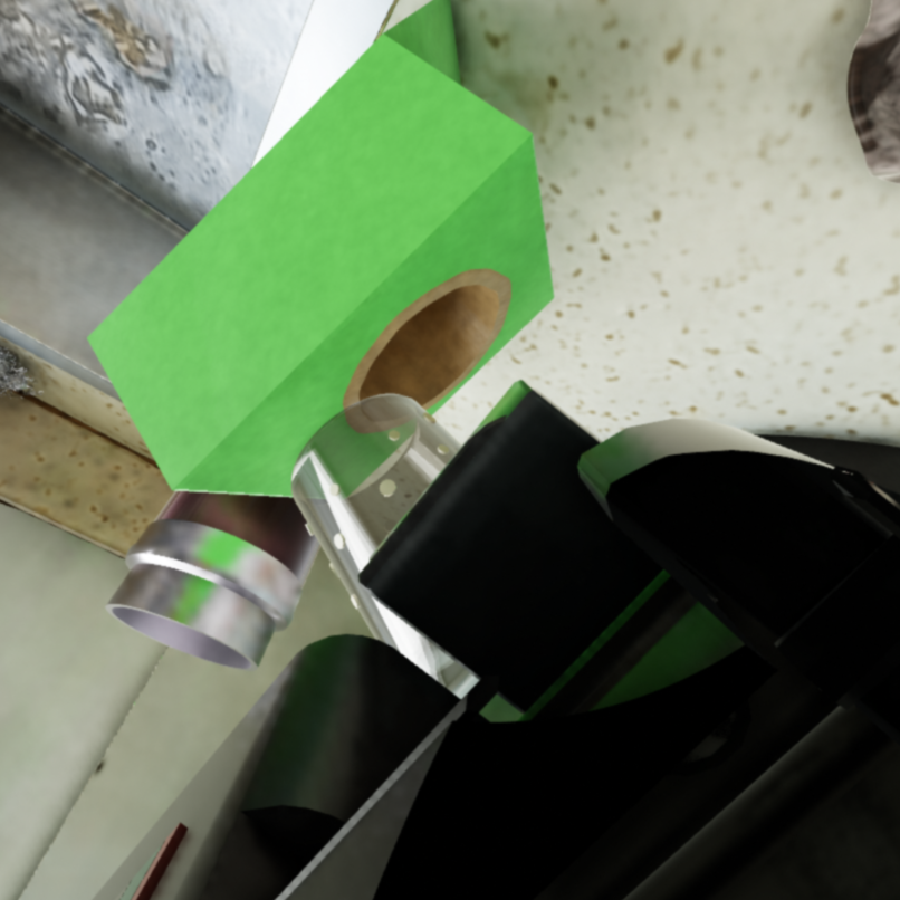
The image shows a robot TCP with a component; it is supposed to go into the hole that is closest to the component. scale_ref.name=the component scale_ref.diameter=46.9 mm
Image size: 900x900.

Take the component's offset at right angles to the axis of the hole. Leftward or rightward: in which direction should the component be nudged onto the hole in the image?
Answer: Rightward

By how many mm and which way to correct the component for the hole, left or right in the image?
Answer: 33.0 mm right

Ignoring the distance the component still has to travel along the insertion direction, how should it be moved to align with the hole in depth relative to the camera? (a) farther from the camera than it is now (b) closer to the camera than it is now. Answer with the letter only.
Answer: b

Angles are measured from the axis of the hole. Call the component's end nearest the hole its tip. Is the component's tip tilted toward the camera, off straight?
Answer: No.

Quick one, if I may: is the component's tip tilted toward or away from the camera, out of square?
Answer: Away
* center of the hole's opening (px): (432, 358)
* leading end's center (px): (358, 451)
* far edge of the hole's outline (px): (447, 388)
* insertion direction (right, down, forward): [-0.63, -0.68, 0.39]
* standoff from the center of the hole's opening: 4.3 mm
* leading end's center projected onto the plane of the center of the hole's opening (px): (350, 440)
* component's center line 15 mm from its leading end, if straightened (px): (390, 491)
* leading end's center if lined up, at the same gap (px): (442, 368)
